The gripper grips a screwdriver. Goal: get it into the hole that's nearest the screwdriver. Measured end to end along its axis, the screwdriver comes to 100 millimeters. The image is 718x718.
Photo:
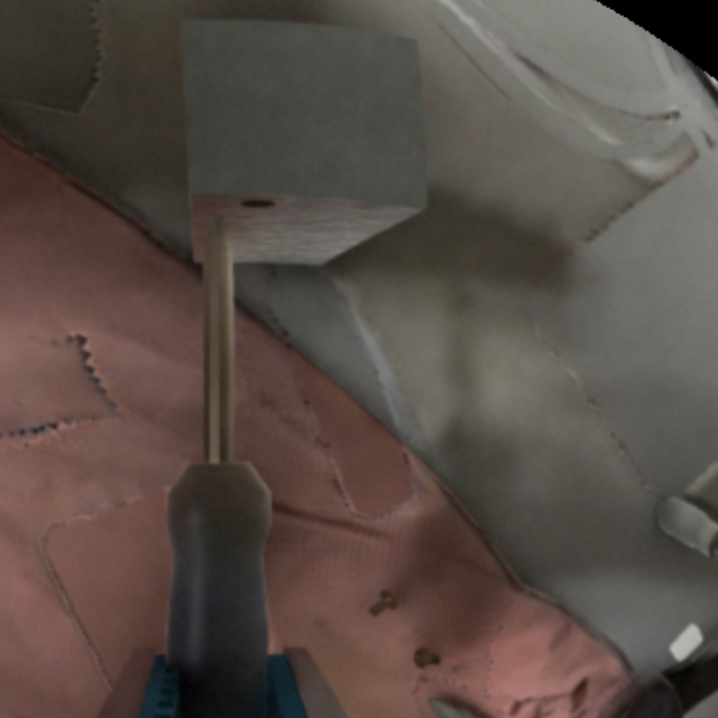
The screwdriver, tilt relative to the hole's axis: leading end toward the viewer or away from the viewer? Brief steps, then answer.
If it were straight, the screwdriver would be seen about 77° from end-on
It's seen about 66° from end-on
Its back end leans 77 - 66 = 11° toward the viewer, so its leading end points away from the viewer
Answer: Away

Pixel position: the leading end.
[216, 215]

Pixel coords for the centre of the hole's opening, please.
[258, 203]

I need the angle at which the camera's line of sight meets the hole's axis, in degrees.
76°

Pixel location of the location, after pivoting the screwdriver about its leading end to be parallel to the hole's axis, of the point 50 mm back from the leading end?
[226, 544]

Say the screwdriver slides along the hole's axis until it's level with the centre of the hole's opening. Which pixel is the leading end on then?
[216, 204]
